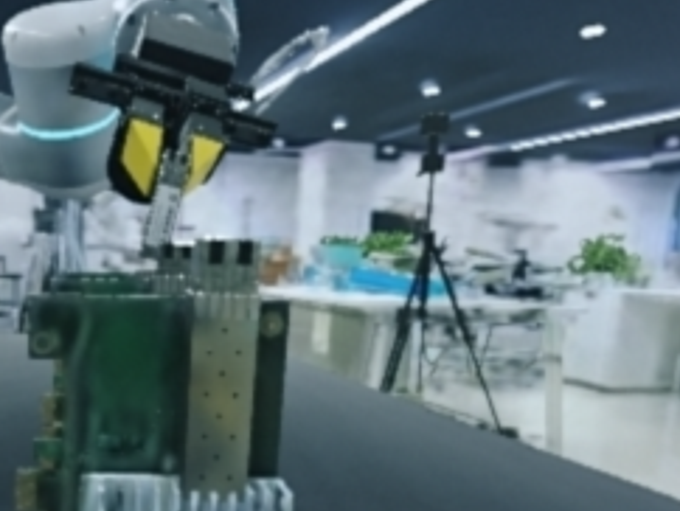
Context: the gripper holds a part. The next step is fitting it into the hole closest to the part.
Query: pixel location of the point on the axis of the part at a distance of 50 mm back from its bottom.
(174, 168)
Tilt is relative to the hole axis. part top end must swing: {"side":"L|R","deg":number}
{"side":"L","deg":12}
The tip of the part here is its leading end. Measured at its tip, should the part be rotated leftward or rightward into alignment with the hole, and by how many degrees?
Rightward, 12°
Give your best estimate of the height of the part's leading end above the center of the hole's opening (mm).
4.4 mm
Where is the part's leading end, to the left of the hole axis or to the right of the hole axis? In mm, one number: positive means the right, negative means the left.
-0.5
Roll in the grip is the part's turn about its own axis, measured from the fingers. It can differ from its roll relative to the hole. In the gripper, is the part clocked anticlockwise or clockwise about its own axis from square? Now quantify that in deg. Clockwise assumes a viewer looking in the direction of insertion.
Can't tell exactly from this view: somewhere between 19° clockwise and 28° anticlockwise. A closer look or another angle would help.
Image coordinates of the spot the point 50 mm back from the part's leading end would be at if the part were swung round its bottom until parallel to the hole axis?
(154, 158)
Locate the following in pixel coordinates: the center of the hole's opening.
(151, 269)
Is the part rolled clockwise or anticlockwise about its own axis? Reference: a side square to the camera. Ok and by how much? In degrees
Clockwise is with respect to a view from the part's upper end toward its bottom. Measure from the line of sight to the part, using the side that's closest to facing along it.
Unclear from this view: probably between 1° anticlockwise and 49° anticlockwise. A closer look or another angle would help.
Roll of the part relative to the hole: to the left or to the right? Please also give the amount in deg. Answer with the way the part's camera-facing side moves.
Can't tell exactly from this view: probably between 5° left and 43° right. I'd look again from closer, or from another side.
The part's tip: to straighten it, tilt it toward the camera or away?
Away, by 16°.
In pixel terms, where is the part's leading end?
(151, 260)
